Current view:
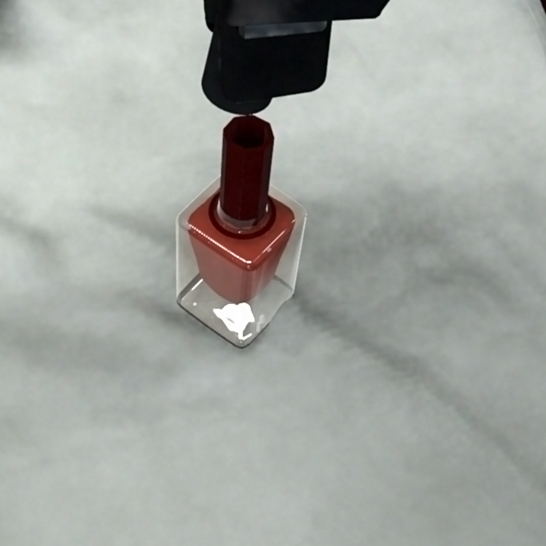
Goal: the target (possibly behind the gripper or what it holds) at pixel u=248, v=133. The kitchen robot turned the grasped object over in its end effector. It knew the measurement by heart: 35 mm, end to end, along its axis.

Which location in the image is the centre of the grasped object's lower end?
[237, 88]
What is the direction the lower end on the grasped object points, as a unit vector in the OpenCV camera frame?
[-0.24, 0.61, 0.76]
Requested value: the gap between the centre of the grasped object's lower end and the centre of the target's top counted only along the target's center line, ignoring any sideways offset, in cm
1.61 cm
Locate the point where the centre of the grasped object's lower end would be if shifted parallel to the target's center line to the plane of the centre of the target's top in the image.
[234, 134]
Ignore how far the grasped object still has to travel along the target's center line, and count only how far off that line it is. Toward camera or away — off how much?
0.7 mm toward the camera.
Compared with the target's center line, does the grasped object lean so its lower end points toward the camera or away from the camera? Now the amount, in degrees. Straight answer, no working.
Toward, 1°
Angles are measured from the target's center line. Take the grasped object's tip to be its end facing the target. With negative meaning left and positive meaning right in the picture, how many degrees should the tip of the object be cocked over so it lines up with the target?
9°
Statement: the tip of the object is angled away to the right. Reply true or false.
false
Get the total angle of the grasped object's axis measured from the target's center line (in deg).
9°
